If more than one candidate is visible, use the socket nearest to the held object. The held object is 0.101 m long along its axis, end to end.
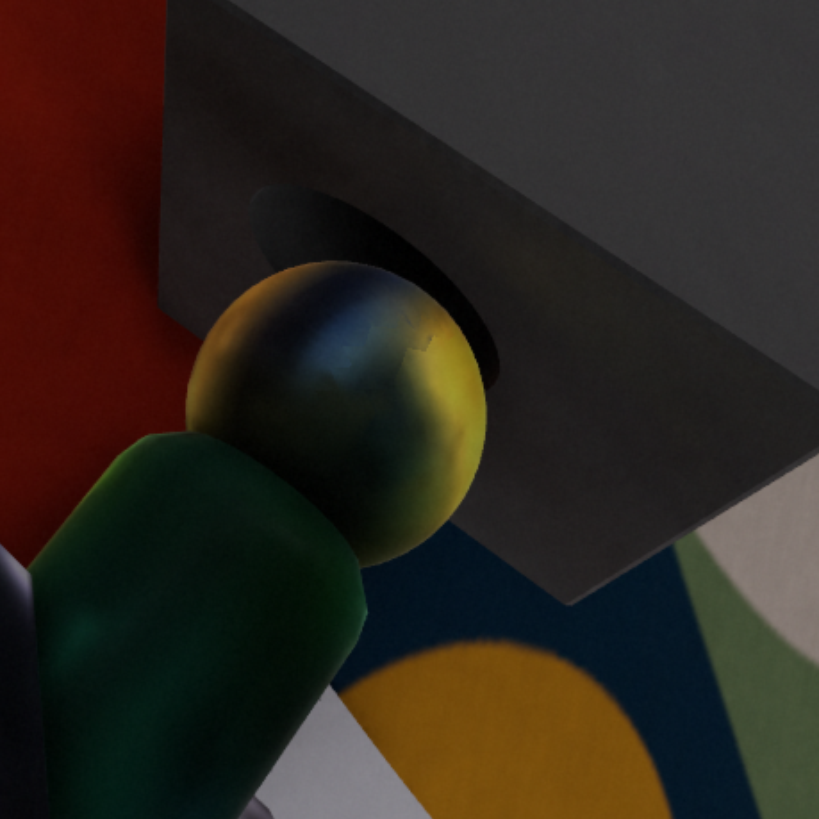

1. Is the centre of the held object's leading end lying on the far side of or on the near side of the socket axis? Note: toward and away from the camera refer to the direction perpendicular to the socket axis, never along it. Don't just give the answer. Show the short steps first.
Leading end at (418, 300), socket at (369, 292)
Gap along the axis ≈ 5.5 mm
Pushed straight in, it lands at (451, 255)
Its miss has a component of 78.1 px to the near side
Scale that way ≈ 4.23 px/mm
Offset = 78.1 / 4.23 = 18.5 mm
So: near side

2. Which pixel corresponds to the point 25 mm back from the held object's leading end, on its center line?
(252, 525)

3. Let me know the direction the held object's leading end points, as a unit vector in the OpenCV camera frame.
[0.59, -0.70, 0.39]

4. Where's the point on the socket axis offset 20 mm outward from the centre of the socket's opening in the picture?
(255, 443)

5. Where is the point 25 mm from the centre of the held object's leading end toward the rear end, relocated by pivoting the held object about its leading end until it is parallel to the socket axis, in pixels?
(253, 525)
